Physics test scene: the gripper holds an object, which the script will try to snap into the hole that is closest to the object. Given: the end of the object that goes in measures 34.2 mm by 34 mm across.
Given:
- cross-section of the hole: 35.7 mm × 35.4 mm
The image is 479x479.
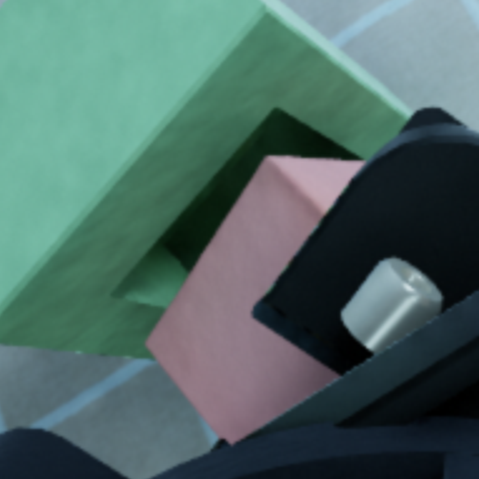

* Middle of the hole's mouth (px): (249, 222)
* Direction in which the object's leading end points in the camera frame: [-0.67, -0.59, 0.46]
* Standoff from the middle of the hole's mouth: 6.8 mm
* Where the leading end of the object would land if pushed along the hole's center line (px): (248, 217)
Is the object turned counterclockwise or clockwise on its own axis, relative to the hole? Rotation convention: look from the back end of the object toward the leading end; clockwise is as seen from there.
Counterclockwise
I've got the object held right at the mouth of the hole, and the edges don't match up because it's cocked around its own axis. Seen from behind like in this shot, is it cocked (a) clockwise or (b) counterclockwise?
b
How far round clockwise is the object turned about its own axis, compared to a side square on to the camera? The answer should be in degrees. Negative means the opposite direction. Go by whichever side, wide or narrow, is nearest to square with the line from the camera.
-27
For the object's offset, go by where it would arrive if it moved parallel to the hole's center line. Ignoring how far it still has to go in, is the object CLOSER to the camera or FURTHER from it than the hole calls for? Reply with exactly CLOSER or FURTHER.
CLOSER
